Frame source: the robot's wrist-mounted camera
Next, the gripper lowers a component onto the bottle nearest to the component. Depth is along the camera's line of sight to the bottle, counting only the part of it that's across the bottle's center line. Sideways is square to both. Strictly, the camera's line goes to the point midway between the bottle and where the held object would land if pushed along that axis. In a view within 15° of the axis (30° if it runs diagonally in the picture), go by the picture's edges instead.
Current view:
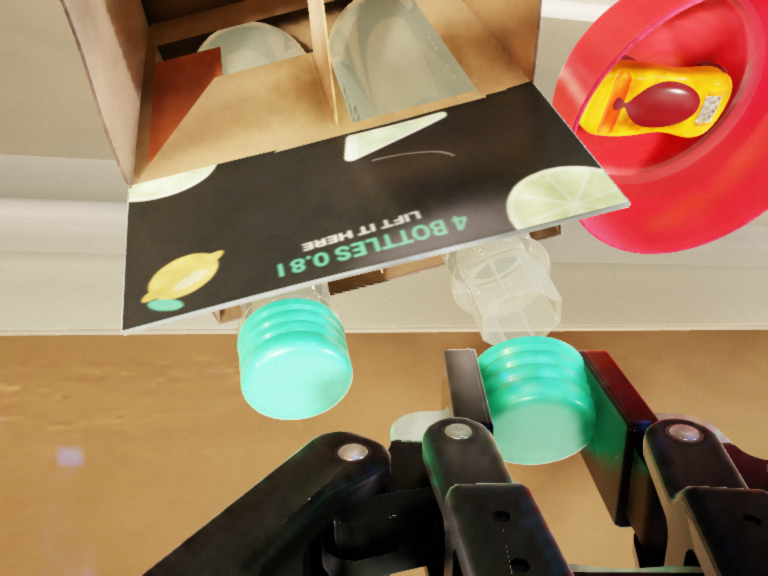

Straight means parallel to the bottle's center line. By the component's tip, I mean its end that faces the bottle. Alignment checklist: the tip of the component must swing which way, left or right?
left

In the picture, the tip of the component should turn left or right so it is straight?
left

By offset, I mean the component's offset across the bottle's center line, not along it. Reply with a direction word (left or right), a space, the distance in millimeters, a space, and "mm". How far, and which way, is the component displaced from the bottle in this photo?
left 4 mm

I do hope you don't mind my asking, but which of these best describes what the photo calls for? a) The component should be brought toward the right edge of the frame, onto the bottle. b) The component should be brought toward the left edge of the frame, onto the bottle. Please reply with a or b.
a

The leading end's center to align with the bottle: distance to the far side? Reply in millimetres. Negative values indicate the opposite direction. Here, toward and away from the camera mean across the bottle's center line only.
-3

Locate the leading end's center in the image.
(526,371)

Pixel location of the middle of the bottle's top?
(522,319)

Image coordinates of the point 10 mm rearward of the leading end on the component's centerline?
(532,407)

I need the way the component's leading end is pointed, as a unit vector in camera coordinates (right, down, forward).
[0.01, -0.70, 0.72]

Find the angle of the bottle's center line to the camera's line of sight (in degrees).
49

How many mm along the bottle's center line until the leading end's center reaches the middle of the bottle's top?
12 mm

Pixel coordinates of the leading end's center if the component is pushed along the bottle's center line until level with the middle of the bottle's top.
(508,334)

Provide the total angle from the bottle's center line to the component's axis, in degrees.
12
